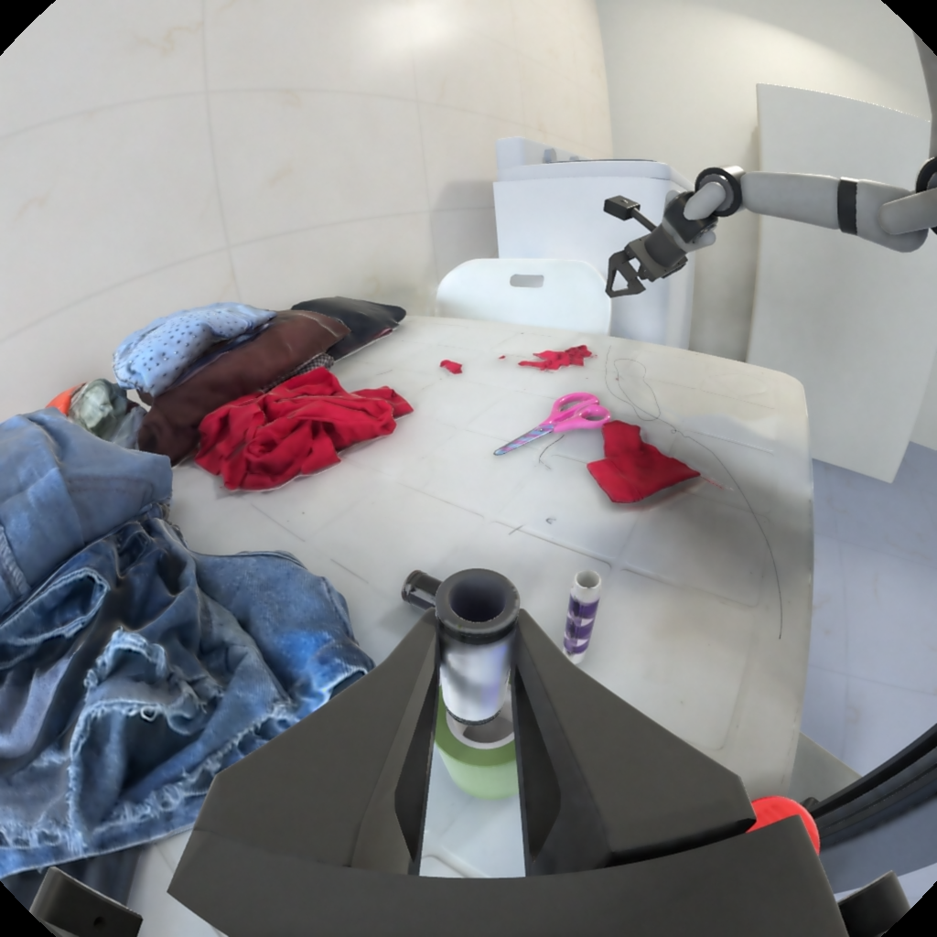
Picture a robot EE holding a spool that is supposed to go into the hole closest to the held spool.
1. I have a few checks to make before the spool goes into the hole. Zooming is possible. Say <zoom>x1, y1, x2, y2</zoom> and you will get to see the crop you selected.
<zoom>370, 550, 580, 760</zoom>
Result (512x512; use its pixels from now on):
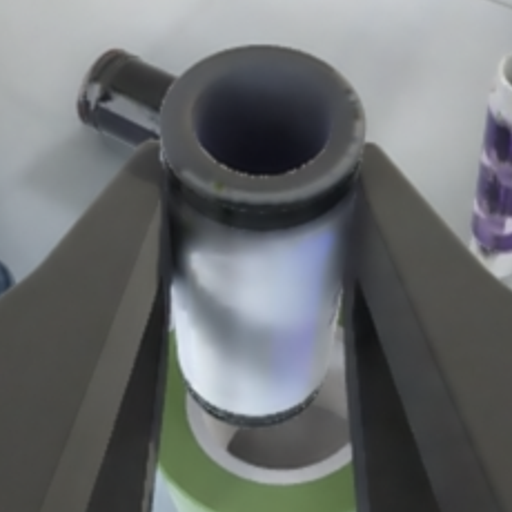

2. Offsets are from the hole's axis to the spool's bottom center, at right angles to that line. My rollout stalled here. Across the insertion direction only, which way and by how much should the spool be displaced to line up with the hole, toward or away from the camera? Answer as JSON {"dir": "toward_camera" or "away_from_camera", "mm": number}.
{"dir": "toward_camera", "mm": 4.5}

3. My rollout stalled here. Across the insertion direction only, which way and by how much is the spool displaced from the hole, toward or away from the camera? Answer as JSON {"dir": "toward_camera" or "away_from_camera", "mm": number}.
{"dir": "away_from_camera", "mm": 4.5}

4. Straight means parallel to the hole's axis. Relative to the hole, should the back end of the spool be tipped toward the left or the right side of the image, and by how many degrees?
Toward the left side, 5.2 degrees

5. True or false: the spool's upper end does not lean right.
false

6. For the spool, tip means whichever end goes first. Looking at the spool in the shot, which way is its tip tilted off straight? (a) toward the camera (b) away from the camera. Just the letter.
b

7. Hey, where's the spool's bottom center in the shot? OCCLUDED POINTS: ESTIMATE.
x=254, y=365

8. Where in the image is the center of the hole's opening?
x=284, y=395

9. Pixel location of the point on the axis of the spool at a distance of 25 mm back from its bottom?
x=257, y=280

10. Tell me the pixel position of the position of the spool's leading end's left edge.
x=182, y=373

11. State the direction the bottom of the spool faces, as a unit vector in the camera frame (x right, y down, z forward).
[0.00, 0.82, 0.57]

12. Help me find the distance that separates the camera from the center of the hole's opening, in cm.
15.0 cm

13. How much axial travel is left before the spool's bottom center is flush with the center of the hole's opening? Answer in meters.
0.0020 m

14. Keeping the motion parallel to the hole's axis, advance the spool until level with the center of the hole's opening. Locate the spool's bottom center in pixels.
x=255, y=371

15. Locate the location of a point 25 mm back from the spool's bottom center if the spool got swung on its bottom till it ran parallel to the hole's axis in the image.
x=237, y=276
